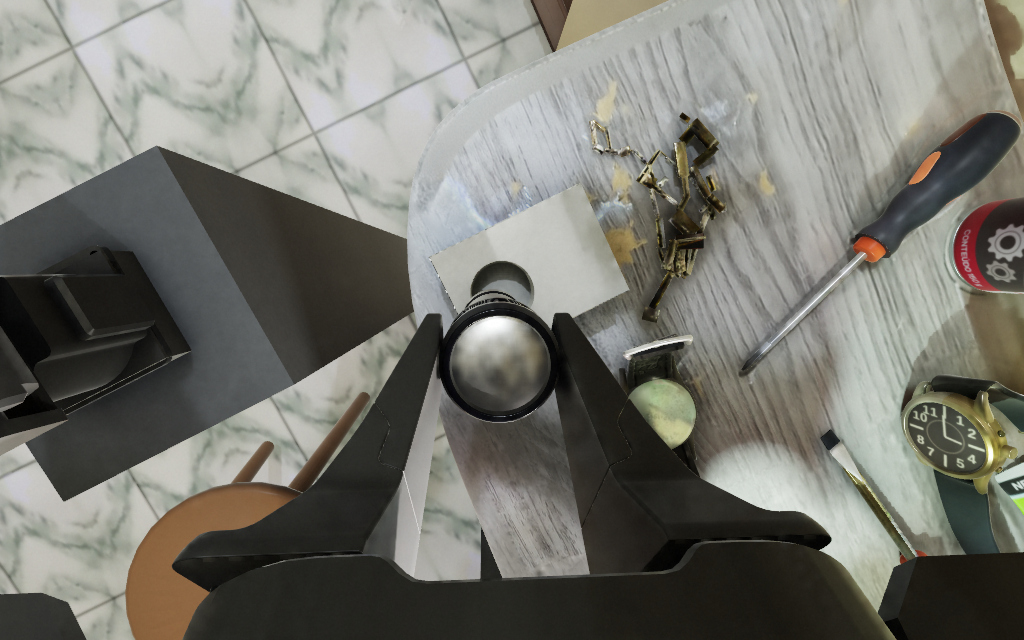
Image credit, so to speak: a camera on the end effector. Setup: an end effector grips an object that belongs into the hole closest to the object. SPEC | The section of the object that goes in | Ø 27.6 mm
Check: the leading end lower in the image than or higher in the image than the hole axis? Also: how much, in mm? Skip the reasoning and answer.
Lower, 11.9 mm
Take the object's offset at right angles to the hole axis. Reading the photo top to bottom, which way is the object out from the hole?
Toward the bottom
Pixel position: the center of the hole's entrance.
(502, 293)
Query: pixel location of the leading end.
(492, 319)
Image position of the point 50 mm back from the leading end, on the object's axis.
(495, 335)
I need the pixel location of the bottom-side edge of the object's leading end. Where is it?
(493, 349)
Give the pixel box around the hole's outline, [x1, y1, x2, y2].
[470, 260, 534, 324]
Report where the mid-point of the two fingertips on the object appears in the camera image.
(490, 324)
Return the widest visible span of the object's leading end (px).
61 px
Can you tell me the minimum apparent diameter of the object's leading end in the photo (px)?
60 px
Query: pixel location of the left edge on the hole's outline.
(470, 293)
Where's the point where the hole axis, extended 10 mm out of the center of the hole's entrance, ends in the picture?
(503, 294)
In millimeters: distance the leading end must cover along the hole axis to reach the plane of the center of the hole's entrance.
Can't tell exactly from nearly end-on: probably 0 to 22 mm. A look from the side would settle it.
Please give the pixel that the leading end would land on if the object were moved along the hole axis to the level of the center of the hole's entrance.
(492, 318)
